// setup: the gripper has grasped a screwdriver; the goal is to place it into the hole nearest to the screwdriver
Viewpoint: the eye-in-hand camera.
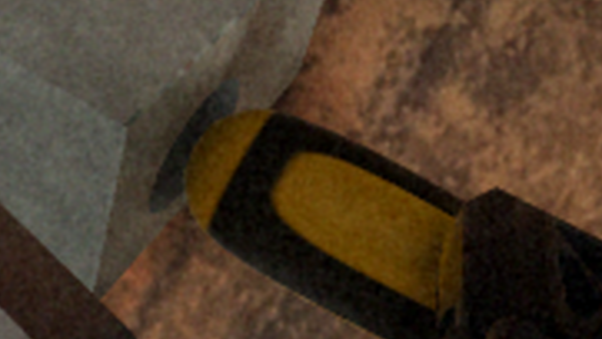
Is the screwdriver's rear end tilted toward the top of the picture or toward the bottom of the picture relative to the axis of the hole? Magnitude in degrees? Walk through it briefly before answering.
Leading end at (194, 145)
30 mm back along its center line: (357, 233)
If it were straight, that would be at (353, 239)
The difference has a component of 7.5 px toward the top of the picture
At about 6.39 px/mm, that's 7.5 / 6.39 = 1.2 mm
Its rear end leans asin(1.2 / 30) = 2° that way, so its leading end points toward the bottom of the picture
Final answer: Up, 2°
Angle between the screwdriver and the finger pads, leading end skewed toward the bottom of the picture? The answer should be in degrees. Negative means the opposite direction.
0
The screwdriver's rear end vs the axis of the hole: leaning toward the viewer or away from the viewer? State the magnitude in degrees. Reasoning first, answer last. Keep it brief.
If it were straight, the screwdriver would be seen about 76° from end-on
It's seen about 80° from end-on
Its rear end leans 80 - 76 = 4° away from the viewer, so its leading end points toward the viewer
Final answer: Away, 4°
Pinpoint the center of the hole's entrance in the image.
(196, 145)
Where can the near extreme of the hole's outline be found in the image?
(178, 134)
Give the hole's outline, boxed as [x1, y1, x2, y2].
[149, 78, 239, 213]
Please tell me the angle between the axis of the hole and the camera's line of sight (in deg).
76°
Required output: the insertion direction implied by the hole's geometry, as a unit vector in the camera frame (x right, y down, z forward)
[-0.87, -0.48, 0.12]
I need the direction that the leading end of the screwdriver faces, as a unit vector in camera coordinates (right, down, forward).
[-0.88, -0.47, 0.03]
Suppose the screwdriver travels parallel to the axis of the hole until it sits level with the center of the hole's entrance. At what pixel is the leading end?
(182, 138)
